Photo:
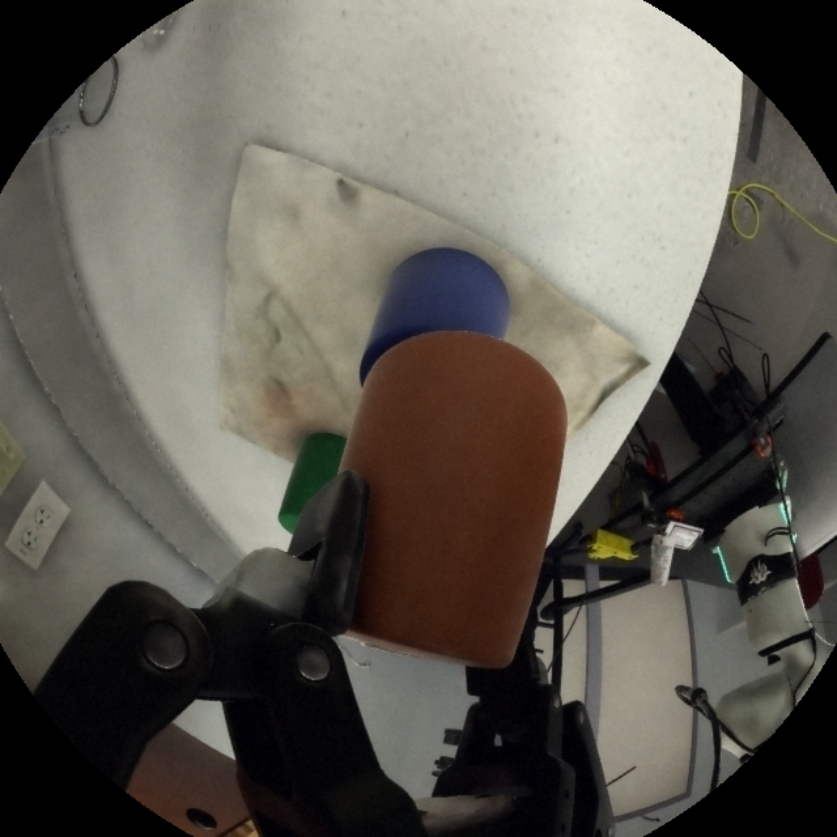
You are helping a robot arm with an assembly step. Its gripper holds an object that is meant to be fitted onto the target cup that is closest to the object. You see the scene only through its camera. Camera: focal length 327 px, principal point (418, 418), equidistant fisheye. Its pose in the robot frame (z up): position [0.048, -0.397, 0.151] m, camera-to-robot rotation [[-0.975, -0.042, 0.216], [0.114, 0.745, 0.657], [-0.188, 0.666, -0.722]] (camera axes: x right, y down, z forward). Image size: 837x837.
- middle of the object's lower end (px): (462, 420)
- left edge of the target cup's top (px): (358, 376)
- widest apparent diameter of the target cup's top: 129 px
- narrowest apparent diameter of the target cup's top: 101 px
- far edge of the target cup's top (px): (414, 434)
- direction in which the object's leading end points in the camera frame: [0.25, -0.70, 0.67]
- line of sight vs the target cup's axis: 39°
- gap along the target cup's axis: 11.2 mm
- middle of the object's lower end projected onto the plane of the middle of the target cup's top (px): (464, 401)
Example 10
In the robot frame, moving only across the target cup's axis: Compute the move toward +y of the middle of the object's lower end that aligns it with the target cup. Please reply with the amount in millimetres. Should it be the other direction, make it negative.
-5.6
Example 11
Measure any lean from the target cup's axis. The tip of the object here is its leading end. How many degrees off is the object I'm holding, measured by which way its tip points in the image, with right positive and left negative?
3°
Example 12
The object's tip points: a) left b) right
b
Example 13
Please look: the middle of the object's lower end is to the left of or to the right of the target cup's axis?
right
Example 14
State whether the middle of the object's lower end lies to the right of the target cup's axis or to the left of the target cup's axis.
right
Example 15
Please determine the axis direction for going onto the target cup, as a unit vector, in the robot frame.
[0.00, 0.00, -1.00]
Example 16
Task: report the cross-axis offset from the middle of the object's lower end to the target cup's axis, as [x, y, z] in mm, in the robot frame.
[17.5, -5.6, 0.0]
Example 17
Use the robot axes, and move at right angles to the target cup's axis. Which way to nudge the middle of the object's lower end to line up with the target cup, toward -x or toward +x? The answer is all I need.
+x
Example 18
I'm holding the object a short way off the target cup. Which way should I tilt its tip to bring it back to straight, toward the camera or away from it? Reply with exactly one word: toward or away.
away
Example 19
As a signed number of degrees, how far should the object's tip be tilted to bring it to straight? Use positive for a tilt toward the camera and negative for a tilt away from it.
-4°
